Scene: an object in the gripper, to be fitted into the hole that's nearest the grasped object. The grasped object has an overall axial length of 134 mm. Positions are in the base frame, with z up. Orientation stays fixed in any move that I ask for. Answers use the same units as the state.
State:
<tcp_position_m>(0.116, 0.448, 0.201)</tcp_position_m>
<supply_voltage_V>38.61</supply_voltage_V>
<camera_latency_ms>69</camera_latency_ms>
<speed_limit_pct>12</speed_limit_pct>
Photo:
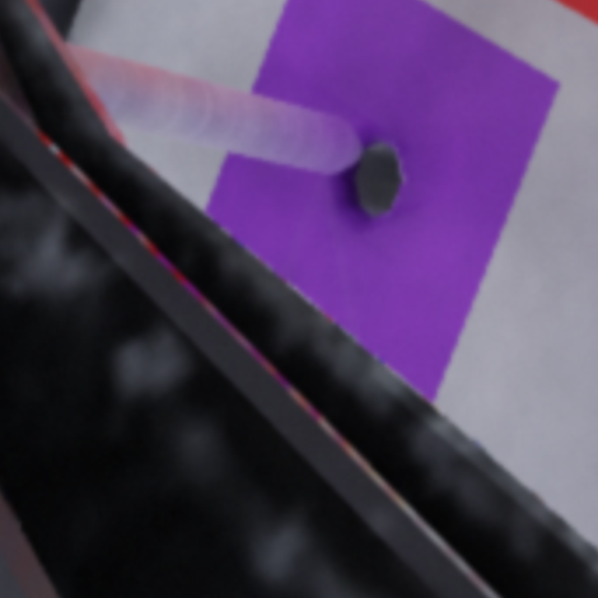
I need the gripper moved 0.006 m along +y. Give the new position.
(0.116, 0.454, 0.201)

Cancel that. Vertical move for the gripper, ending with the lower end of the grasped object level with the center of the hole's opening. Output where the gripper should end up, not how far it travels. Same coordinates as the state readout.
(0.116, 0.448, 0.197)
